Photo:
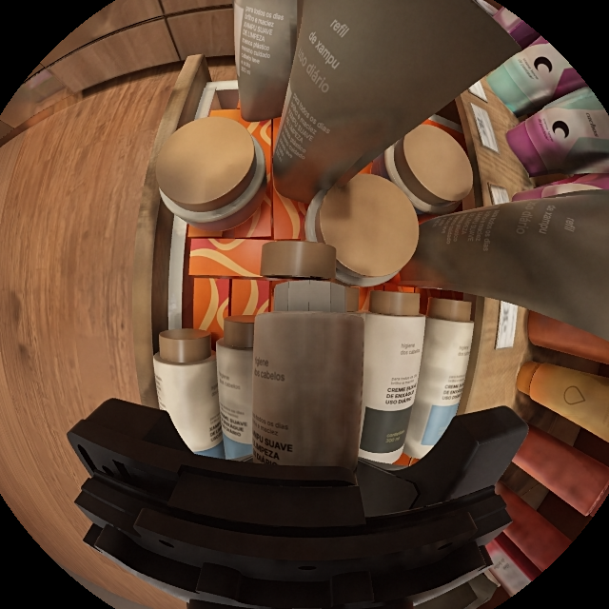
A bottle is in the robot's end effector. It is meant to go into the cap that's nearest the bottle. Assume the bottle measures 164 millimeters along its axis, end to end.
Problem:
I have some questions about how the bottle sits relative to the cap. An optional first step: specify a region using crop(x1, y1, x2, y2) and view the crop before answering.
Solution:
crop(230, 250, 480, 500)
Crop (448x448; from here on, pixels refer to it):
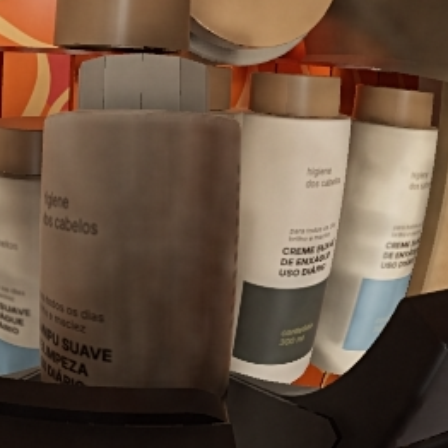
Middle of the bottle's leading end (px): (143, 70)
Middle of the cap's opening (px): (121, 50)
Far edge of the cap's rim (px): (122, 52)
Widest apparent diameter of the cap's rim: 122 px
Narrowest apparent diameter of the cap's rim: 5 px
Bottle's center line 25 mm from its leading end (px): (141, 153)
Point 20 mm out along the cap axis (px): (118, 109)
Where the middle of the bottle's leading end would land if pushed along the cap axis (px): (144, 49)

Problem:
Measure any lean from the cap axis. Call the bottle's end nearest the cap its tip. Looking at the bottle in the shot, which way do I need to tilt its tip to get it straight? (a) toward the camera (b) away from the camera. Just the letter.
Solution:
a

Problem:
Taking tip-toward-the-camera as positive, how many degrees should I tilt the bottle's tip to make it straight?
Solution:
13 degrees

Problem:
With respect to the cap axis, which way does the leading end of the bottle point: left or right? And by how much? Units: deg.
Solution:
1° left
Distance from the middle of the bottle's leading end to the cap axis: 16.2 mm
